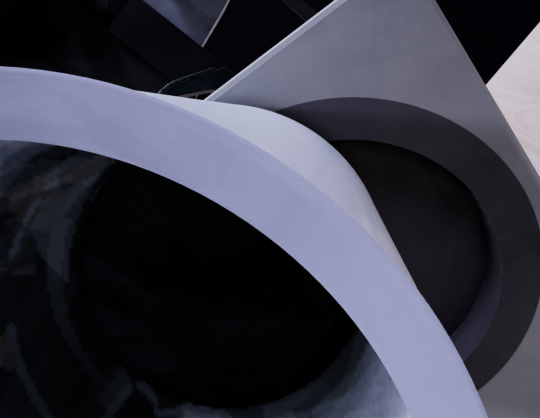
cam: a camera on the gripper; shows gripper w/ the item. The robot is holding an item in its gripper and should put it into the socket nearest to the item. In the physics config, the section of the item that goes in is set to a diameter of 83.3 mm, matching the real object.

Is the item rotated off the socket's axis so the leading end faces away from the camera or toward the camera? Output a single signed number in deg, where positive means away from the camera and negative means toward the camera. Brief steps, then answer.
Leading end at [226, 264]
50 mm back along its center line: [169, 344]
If it were straight, that would be at [181, 396]
The difference has a component of 46.2 px toward the camera
At about 4.61 px/mm, that's 46.2 / 4.61 = 10.0 mm
Its rear end leans asin(10.0 / 50) = 12° that way, so its leading end points away from the camera
Final answer: 12
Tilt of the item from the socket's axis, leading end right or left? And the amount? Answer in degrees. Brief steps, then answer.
Leading end at [226, 264]
50 mm back along its center line: [169, 344]
If it were straight, that would be at [181, 396]
The difference has a component of 14.3 px left
At about 5.69 px/mm, that's 14.3 / 5.69 = 2.5 mm
Its rear end leans asin(2.5 / 50) = 3° that way, so its leading end points right
Final answer: right, 3 degrees
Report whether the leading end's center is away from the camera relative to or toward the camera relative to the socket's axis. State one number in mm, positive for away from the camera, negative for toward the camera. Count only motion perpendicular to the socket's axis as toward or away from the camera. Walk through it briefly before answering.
Leading end at [226, 264], socket at [345, 287]
Gap along the axis ≈ 10.7 mm
Pushed straight in, it lands at [232, 246]
Its miss has a component of 29.5 px toward the camera
Scale that way ≈ 3.09 px/mm
Offset = 29.5 / 3.09 = 9.5 mm
Final answer: -9.5
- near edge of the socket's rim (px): [367, 140]
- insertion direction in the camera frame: [0.07, -0.37, 0.93]
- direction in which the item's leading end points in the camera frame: [0.10, -0.18, 0.98]
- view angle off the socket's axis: 30 degrees
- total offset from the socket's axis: 34.8 mm
